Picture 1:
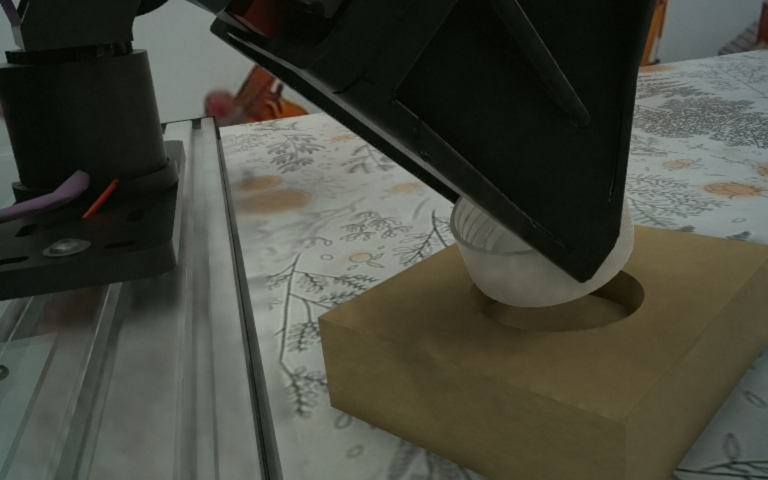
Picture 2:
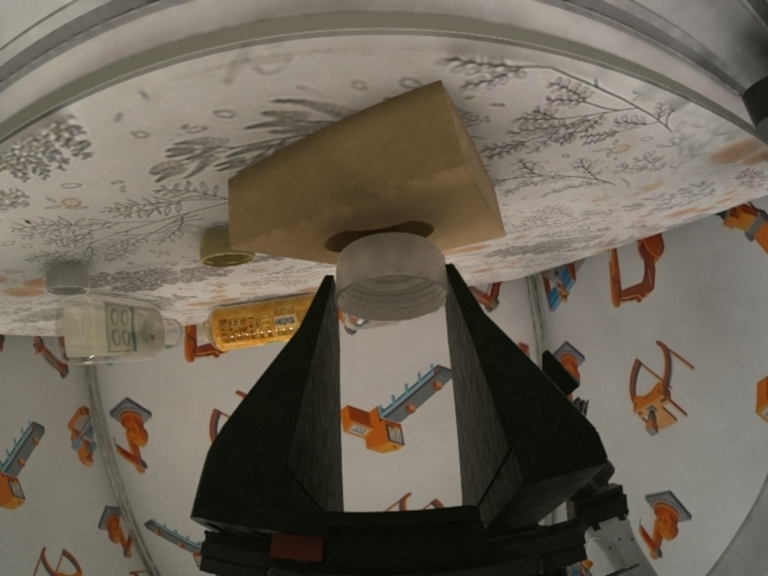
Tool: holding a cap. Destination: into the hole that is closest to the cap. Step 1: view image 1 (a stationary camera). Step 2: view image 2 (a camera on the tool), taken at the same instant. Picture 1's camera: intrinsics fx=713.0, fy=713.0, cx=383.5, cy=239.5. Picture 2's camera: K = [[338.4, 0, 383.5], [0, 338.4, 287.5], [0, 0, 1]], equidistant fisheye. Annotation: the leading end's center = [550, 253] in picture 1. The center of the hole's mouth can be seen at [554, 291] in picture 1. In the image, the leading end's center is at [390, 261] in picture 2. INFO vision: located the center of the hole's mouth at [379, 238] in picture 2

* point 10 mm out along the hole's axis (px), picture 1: [553, 252]
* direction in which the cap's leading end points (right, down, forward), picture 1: [0.36, 0.77, 0.52]
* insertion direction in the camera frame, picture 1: [0.10, 0.93, 0.35]
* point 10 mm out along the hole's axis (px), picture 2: [383, 265]
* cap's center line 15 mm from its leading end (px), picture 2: [392, 298]
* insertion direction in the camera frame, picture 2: [-0.15, -0.98, 0.11]
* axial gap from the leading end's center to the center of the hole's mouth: 9 mm
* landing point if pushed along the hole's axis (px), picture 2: [387, 238]
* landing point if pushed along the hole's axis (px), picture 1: [551, 285]
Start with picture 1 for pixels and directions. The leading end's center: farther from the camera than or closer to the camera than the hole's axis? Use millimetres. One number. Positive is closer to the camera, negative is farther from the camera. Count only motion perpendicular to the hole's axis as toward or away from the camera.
-3
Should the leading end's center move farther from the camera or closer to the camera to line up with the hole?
closer
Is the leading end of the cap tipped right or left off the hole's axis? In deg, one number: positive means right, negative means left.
13
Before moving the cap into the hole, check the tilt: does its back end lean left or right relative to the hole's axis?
left
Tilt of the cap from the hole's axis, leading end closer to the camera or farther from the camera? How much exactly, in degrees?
farther, 16°
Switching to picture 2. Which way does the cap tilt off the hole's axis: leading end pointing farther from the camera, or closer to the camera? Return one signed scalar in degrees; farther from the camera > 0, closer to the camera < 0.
20
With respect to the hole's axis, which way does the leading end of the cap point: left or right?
right
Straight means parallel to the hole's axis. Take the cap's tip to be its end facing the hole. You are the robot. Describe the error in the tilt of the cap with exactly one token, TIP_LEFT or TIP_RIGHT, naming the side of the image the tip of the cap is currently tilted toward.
TIP_RIGHT
